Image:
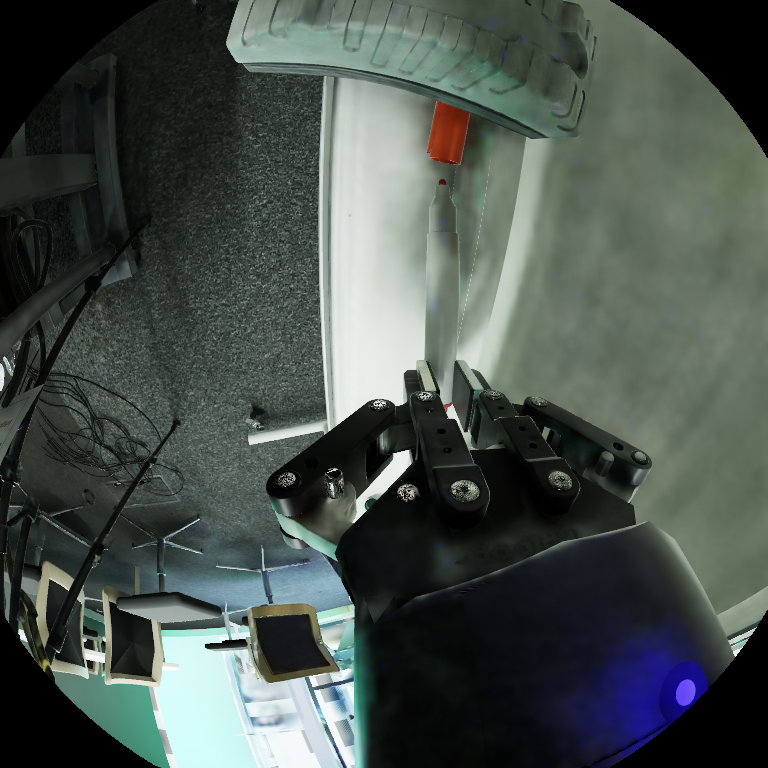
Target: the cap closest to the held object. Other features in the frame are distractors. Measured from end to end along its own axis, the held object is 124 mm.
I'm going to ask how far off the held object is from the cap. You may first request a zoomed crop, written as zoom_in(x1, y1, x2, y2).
zoom_in(400, 150, 500, 250)
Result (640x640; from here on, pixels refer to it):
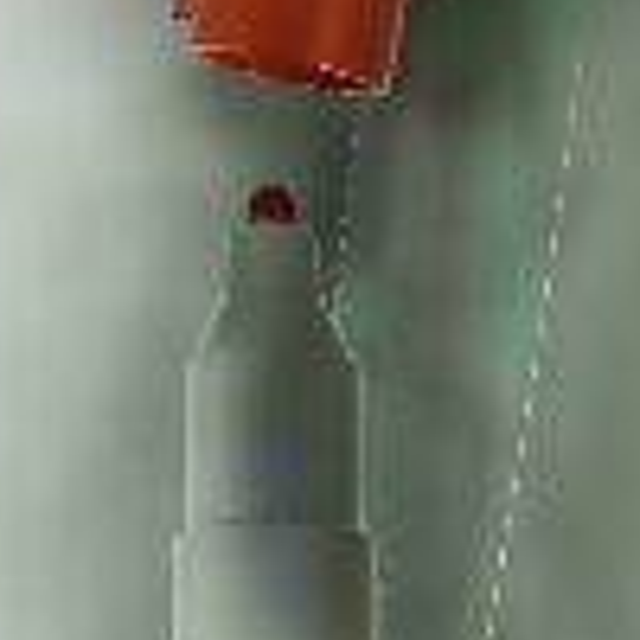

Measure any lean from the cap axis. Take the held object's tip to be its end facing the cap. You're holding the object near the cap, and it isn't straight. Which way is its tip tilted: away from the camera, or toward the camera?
away

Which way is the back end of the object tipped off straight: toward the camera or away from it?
The back end is tipped toward the camera.

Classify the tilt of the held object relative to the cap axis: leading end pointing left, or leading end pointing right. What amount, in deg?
12° left

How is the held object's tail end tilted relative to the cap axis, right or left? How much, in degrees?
12° right

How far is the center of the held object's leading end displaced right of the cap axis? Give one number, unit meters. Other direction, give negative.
+0.0006
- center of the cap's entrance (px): (287, 71)
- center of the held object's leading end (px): (270, 189)
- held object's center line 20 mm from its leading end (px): (274, 418)
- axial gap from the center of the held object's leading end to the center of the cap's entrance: 0.0103 m
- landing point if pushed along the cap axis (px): (295, 72)
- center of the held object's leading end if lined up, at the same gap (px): (263, 187)
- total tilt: 20°
